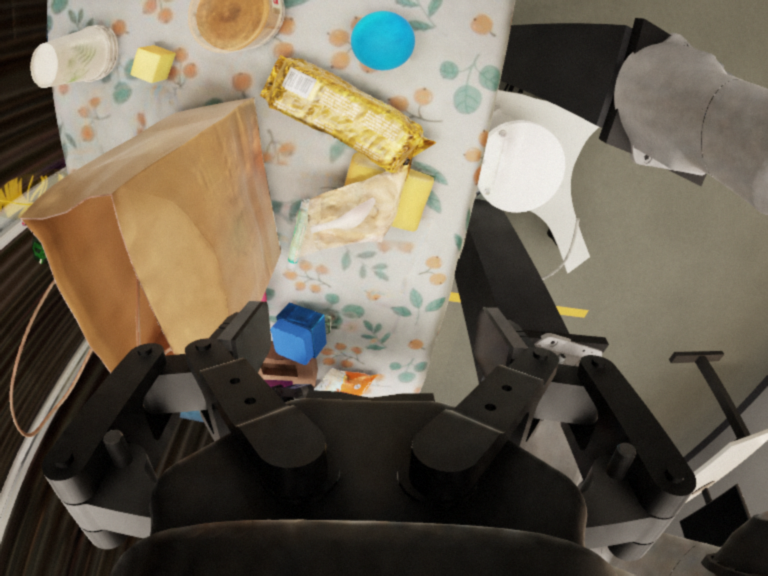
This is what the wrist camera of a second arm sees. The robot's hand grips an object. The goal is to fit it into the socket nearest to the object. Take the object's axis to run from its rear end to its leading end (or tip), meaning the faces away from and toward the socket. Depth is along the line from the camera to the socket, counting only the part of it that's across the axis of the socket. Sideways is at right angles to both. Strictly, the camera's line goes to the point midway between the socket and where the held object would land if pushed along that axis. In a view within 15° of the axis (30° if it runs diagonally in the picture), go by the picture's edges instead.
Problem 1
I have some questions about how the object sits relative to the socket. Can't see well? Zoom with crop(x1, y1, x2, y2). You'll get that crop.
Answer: crop(220, 310, 320, 410)
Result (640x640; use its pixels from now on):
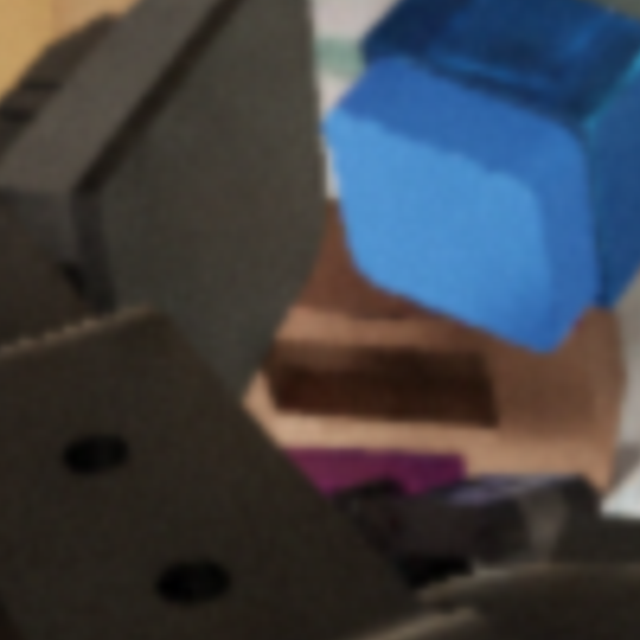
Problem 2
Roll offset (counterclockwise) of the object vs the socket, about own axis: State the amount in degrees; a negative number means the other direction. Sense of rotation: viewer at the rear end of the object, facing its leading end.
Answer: -2
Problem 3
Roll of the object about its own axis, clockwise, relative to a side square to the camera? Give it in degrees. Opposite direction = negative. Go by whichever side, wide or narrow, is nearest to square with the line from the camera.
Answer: -20
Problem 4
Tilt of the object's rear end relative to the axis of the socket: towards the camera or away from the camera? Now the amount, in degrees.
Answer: 24° towards
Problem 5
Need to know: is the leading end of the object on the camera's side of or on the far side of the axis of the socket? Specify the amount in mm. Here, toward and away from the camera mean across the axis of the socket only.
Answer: Unclear from this view: probably between 3 mm to the camera's side and 9 mm to the far side. A closer look or another angle would help.
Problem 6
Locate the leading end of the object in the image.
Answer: [347, 501]
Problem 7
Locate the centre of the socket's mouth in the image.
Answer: [376, 384]
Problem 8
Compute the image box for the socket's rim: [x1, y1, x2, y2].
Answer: [249, 336, 501, 429]
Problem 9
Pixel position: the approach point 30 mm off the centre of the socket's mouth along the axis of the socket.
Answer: [353, 474]
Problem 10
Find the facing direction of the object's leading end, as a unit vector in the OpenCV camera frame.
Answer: [-0.10, -0.25, 0.96]
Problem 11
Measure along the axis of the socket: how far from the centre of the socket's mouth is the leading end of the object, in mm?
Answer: 34 mm
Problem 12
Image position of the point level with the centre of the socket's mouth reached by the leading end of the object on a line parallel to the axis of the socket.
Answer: [373, 396]
